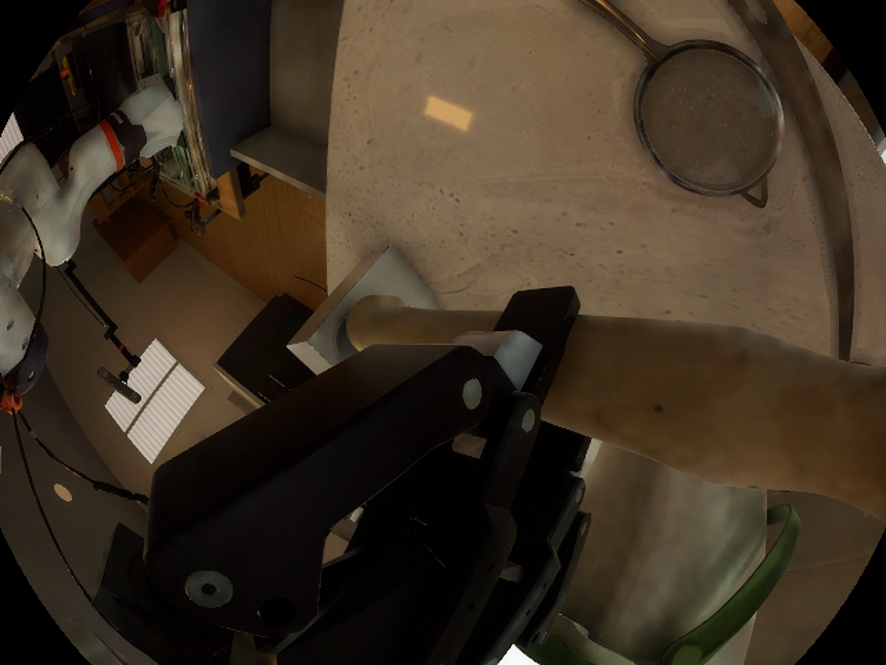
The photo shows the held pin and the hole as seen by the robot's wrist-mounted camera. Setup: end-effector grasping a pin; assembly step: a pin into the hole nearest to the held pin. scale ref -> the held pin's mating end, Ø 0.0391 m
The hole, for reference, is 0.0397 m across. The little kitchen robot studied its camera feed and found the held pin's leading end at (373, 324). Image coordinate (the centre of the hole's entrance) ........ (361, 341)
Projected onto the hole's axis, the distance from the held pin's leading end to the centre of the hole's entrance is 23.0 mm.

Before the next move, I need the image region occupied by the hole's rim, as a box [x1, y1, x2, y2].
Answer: [336, 313, 384, 369]
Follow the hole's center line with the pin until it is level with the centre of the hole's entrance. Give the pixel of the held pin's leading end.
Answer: (355, 328)
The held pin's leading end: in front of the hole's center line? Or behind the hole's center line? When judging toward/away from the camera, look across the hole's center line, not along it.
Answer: In front
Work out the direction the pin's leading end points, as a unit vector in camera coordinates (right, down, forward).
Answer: [-0.59, -0.12, 0.80]
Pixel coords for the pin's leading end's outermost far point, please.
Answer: (398, 320)
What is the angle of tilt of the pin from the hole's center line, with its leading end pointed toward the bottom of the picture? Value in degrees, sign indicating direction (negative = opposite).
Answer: -11
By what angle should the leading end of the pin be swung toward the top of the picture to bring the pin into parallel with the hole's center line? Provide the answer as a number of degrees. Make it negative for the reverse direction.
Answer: -11
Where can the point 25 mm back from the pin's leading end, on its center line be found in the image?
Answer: (390, 328)
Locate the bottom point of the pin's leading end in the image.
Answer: (376, 352)
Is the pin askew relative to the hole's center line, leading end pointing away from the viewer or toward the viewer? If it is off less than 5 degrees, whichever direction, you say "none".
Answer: Away
